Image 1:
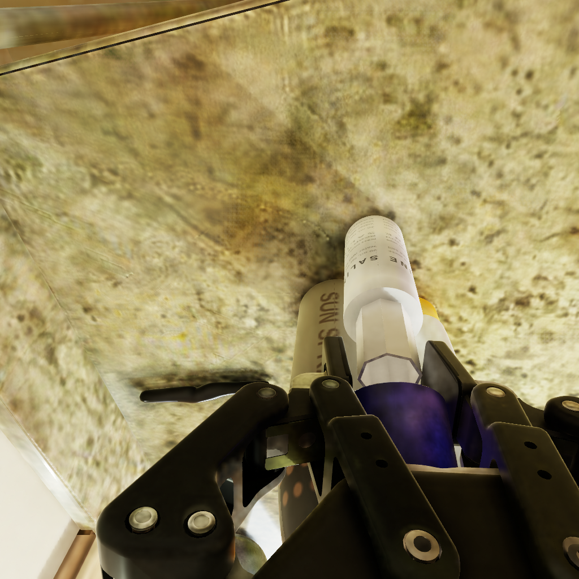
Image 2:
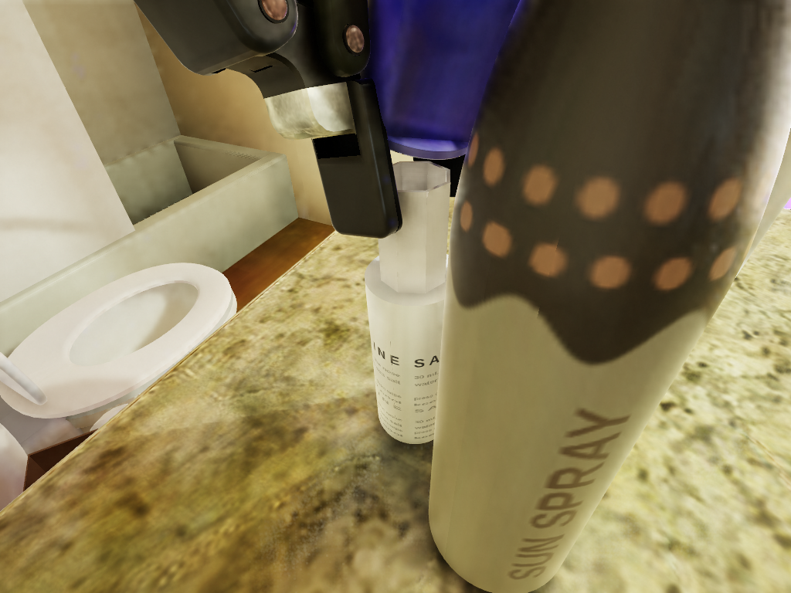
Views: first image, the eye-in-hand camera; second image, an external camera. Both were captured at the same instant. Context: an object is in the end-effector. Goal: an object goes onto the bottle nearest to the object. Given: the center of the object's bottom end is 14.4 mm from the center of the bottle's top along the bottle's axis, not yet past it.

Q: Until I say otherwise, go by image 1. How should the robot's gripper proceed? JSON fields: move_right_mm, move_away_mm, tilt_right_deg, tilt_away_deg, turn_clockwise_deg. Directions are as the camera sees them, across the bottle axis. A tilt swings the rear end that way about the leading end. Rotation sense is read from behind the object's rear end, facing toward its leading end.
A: {"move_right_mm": 0.2, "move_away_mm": -0.4, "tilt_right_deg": 0, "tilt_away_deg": -15, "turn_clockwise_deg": 0}
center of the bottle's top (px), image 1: [389, 377]
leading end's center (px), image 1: [392, 407]
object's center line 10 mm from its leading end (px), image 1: [395, 435]
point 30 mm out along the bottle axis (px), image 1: [397, 444]
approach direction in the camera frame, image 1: [0.12, -0.53, 0.84]
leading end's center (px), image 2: [413, 126]
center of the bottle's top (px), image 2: [412, 175]
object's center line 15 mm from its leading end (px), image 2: [427, 68]
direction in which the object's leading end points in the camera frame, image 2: [-0.21, 0.67, 0.71]
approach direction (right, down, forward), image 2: [0.03, 0.77, 0.64]
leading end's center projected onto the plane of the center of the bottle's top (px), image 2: [413, 176]
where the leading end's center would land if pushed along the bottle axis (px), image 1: [388, 378]
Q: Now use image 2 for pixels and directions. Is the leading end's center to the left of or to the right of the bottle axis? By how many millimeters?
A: 0.3 mm right
